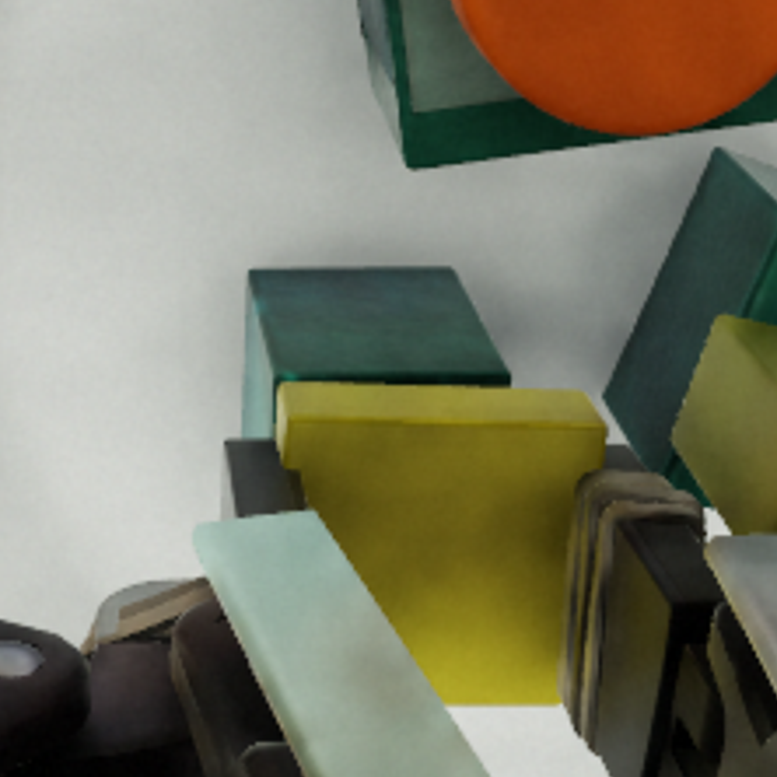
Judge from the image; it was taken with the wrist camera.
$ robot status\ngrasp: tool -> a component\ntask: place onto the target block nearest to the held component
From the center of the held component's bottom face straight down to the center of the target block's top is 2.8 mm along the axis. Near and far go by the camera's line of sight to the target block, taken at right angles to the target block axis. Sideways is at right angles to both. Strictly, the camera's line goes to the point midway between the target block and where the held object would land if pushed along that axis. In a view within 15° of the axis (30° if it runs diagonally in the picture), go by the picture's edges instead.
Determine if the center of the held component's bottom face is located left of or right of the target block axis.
Right
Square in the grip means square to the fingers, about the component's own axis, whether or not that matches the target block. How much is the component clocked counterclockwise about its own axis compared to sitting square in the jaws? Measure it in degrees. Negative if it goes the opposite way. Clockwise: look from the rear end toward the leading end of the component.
-1
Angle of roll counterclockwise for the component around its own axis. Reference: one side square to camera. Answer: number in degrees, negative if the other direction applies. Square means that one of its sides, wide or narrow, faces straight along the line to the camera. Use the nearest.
-24
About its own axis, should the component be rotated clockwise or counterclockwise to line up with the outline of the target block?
Counterclockwise
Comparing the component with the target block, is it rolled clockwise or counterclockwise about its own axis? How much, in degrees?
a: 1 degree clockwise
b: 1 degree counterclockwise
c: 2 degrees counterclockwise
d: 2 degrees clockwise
d
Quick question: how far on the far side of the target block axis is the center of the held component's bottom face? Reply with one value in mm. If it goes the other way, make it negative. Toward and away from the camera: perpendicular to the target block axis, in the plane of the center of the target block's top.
-1
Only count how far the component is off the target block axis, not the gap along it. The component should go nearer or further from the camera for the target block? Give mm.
Further, 1 mm.
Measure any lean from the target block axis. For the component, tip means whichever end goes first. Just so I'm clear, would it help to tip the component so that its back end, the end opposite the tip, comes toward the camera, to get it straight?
No
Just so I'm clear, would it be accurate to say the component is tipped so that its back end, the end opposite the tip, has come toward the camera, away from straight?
Yes
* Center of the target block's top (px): (383, 529)
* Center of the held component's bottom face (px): (419, 527)
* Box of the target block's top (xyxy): [258, 373, 515, 673]
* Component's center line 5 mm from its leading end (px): (427, 549)
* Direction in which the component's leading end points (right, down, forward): [0.04, -0.36, 0.93]
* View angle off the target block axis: 33 degrees
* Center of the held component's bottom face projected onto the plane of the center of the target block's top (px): (414, 513)
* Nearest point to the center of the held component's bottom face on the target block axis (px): (387, 543)
